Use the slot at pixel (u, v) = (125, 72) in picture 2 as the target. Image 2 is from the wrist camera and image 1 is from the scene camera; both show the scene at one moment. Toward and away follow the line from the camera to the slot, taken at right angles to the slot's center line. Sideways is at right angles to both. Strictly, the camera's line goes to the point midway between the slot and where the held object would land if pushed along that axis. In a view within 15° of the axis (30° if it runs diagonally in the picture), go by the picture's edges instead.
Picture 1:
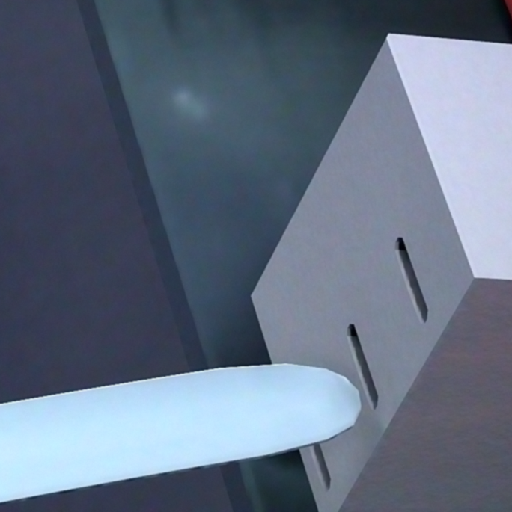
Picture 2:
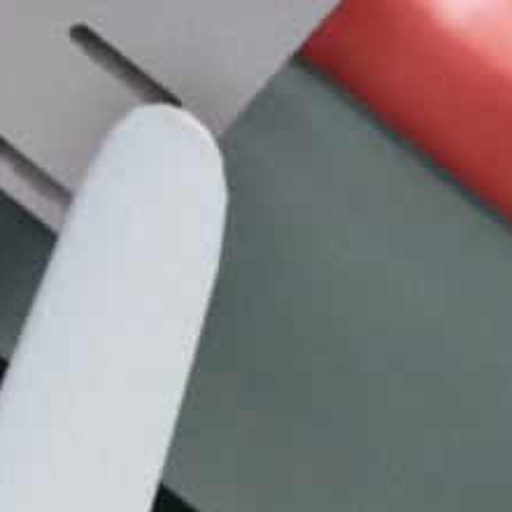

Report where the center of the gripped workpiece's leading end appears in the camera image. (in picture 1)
[356, 394]
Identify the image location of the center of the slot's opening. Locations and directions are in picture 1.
[362, 366]
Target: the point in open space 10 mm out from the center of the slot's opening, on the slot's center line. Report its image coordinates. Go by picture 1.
[313, 364]
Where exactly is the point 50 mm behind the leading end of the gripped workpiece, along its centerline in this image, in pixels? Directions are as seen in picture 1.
[112, 435]
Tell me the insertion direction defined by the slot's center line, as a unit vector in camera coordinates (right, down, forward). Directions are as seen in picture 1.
[0.92, 0.06, 0.38]
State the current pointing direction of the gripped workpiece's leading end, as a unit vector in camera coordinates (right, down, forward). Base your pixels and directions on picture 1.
[0.89, -0.12, 0.45]
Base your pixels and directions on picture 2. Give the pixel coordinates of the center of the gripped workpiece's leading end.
[183, 117]
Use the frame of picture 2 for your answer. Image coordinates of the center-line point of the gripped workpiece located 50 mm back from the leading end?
[100, 375]
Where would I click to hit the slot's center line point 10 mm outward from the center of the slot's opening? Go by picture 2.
[101, 103]
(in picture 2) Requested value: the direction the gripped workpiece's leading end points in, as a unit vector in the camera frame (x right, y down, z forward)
[0.28, -0.62, 0.73]
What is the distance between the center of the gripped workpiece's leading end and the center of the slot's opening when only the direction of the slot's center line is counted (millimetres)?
5.5 mm
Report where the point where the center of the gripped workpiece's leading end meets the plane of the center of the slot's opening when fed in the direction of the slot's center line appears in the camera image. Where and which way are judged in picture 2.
[195, 99]
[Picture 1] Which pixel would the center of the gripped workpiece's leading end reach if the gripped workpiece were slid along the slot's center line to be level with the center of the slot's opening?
[383, 395]
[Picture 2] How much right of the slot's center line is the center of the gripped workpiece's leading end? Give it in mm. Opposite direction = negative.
10.2
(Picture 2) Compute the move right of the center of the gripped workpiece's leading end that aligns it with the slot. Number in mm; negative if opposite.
-10.2
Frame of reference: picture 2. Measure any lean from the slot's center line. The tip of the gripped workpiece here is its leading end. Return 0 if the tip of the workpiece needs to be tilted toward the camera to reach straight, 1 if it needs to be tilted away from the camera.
1
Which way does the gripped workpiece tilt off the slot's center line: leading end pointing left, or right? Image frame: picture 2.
Left
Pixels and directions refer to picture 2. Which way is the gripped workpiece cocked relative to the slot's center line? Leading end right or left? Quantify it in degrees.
Left, 10.3°
